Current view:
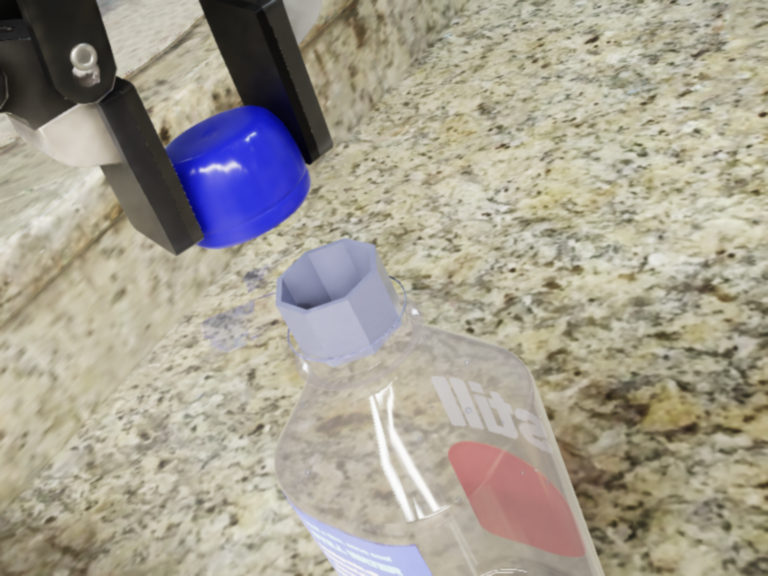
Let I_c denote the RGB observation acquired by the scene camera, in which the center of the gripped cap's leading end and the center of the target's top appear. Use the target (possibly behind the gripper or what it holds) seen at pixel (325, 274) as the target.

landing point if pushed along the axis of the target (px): (281, 265)
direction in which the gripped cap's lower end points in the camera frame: [0.37, 0.78, 0.51]
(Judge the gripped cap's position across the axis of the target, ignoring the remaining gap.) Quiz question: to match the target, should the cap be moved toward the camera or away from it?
Toward it
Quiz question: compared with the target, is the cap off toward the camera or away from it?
Away from it
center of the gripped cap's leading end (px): (251, 211)
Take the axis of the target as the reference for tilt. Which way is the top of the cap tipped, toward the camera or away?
away
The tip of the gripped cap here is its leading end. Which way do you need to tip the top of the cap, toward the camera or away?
toward
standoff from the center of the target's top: 16.6 mm
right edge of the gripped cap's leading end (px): (311, 179)
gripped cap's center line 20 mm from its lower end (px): (210, 135)
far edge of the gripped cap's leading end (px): (241, 189)
